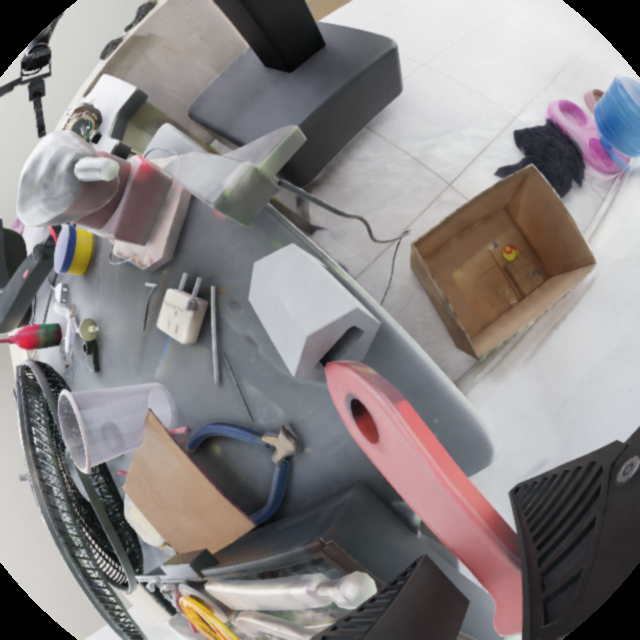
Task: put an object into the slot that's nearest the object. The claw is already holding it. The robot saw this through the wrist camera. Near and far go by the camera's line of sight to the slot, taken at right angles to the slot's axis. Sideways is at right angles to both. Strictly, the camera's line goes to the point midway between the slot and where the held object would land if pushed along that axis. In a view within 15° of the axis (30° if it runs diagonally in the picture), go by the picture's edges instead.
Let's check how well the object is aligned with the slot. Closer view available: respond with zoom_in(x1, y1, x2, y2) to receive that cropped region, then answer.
zoom_in(170, 250, 480, 560)
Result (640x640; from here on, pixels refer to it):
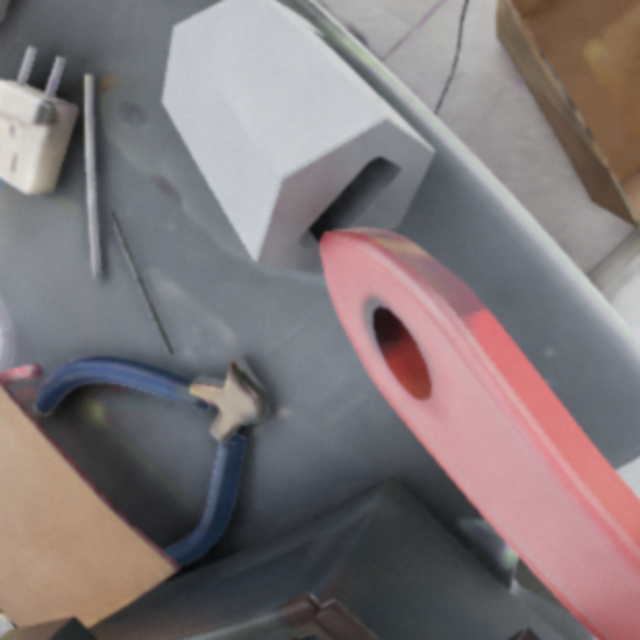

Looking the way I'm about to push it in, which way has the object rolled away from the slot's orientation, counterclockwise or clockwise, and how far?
Counterclockwise, 22.4°.

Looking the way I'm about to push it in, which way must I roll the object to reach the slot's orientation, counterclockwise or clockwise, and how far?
Clockwise, 22.4°.

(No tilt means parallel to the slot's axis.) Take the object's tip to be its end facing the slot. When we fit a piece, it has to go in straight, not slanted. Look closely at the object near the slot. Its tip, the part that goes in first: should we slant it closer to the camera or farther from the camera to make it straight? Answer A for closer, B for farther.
A

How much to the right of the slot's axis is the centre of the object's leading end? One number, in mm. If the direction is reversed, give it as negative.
-5.6

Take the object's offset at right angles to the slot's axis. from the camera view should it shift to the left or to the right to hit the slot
to the right
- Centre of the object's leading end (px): (336, 234)
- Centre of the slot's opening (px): (349, 206)
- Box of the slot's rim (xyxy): [293, 153, 403, 252]
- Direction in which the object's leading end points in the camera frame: [-0.49, -0.56, 0.67]
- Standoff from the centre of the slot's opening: 3.2 mm
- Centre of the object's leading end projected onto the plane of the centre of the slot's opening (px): (328, 223)
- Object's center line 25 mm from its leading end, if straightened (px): (406, 327)
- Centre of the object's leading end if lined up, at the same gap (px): (357, 216)
